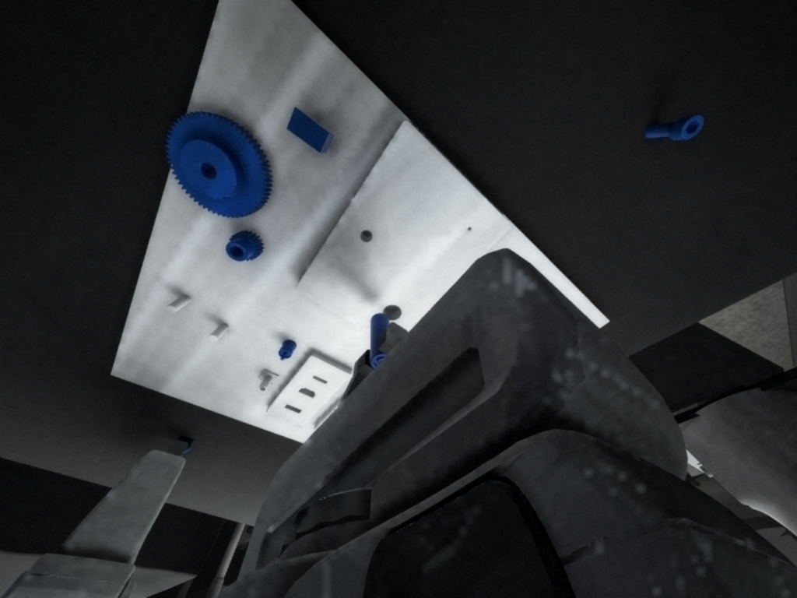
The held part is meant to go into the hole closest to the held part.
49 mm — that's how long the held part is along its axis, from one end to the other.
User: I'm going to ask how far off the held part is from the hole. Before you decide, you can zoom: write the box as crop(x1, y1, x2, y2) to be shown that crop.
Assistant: crop(340, 280, 440, 380)
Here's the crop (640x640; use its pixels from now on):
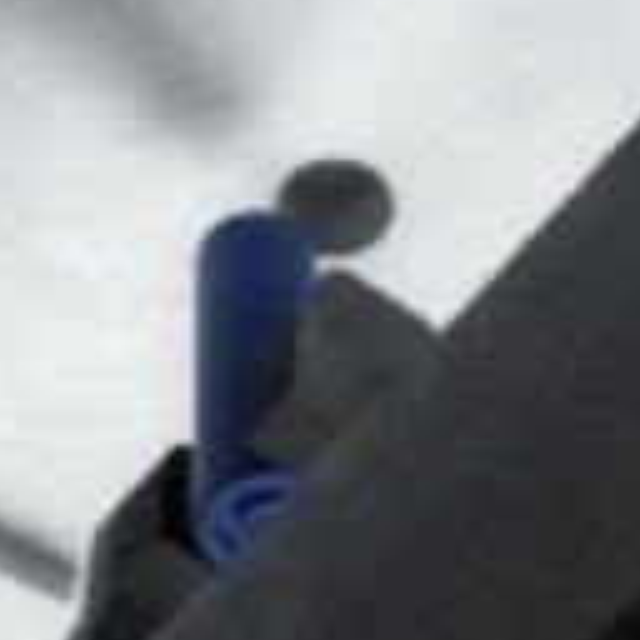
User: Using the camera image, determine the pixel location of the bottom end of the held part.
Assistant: (256, 259)
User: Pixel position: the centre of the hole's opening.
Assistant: (334, 208)
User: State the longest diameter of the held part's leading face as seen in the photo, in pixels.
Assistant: 122 px
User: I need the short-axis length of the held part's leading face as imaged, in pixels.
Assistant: 99 px
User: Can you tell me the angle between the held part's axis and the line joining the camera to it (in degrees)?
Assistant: 35 degrees
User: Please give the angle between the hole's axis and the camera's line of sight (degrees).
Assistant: 34 degrees
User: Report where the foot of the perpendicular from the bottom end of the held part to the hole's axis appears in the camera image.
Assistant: (334, 272)
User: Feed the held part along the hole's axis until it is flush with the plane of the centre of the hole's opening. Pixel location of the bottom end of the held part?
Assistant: (260, 197)
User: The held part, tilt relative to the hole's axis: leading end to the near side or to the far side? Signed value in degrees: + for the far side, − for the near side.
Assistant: +1
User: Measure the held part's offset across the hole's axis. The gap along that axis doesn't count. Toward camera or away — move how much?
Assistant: 2 mm away from the camera.
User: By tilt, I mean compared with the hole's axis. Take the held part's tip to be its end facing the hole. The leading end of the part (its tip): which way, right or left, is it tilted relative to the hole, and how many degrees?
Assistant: Left, 4°
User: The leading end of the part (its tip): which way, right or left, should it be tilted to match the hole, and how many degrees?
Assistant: Right, 4°
